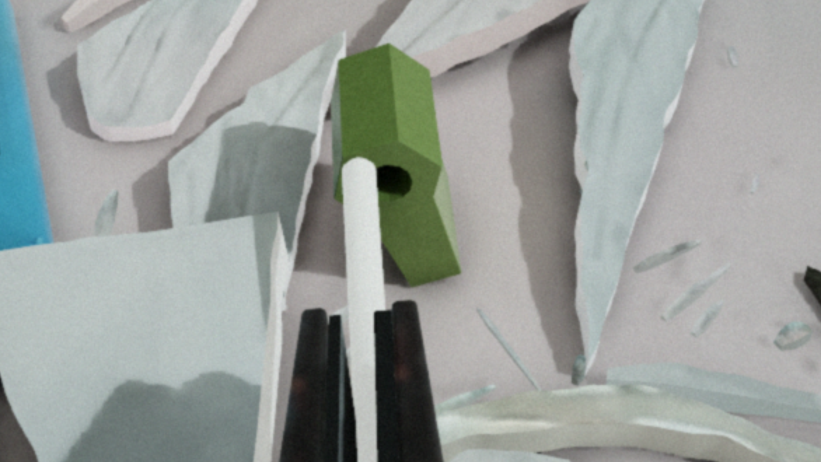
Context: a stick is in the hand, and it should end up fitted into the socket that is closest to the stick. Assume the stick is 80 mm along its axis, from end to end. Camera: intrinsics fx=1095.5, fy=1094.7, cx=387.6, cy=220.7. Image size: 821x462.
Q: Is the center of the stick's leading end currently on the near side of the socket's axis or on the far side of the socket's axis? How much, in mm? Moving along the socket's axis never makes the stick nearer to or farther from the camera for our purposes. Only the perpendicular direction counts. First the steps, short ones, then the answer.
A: Leading end at (358, 163), socket at (387, 183)
Gap along the axis ≈ 5.7 mm
Pushed straight in, it lands at (357, 145)
Its miss has a component of 40.5 px to the near side
Scale that way ≈ 3.49 px/mm
Offset = 40.5 / 3.49 = 11.6 mm
So: 11.6 mm to the near side
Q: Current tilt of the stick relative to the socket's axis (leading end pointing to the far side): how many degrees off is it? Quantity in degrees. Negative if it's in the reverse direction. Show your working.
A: Leading end at (358, 163)
50 mm back along its center line: (371, 386)
If it were straight, that would be at (369, 353)
The difference has a component of 38.9 px to the far side
At about 3.45 px/mm, that's 38.9 / 3.45 = 11.3 mm
Its tail end leans asin(11.3 / 50) = 13° that way, so its leading end points to the near side
So: -13
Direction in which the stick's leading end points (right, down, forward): [-0.06, -0.84, 0.53]
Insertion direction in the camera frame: [-0.06, -0.70, 0.71]
